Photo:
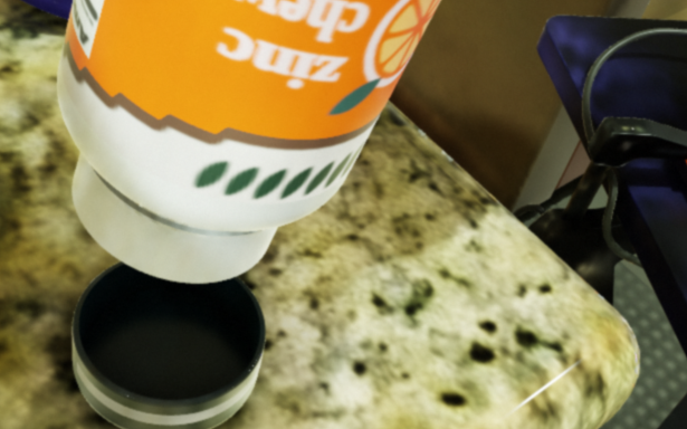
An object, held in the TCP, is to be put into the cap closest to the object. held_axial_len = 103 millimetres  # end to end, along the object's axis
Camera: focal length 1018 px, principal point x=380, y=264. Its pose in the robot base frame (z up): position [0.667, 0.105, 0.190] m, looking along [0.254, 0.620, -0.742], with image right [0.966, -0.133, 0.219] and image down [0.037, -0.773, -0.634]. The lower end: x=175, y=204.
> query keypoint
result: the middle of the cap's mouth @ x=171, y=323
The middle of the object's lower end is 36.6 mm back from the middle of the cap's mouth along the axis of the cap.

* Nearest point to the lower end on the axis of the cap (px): x=184, y=205
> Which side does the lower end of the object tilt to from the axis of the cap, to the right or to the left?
Left
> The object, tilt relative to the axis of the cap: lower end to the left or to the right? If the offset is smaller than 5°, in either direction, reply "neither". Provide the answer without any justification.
Left
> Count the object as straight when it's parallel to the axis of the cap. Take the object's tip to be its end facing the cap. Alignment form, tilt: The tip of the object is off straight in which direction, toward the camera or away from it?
The tip is off straight by 3° toward the camera.
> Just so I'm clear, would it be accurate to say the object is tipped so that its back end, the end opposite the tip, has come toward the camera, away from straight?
No
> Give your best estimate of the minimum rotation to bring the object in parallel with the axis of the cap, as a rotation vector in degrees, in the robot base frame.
[2, -11, 0]
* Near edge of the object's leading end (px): x=168, y=280
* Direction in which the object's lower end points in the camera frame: [-0.39, 0.64, 0.66]
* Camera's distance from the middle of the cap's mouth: 21.8 cm
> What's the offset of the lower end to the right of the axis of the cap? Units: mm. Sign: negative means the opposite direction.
-1.6
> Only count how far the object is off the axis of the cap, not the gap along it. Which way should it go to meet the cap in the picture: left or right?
Right
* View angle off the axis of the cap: 36°
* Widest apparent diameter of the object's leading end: 207 px
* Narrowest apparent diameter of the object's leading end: 139 px
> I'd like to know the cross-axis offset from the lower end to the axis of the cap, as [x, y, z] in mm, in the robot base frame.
[1.6, 0.0, 0.0]
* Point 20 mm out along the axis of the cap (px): x=178, y=263
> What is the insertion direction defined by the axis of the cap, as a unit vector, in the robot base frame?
[0.00, 0.00, -1.00]
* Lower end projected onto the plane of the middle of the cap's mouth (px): x=163, y=323
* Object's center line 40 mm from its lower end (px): x=242, y=30
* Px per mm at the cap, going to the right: 4.9
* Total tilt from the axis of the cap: 11°
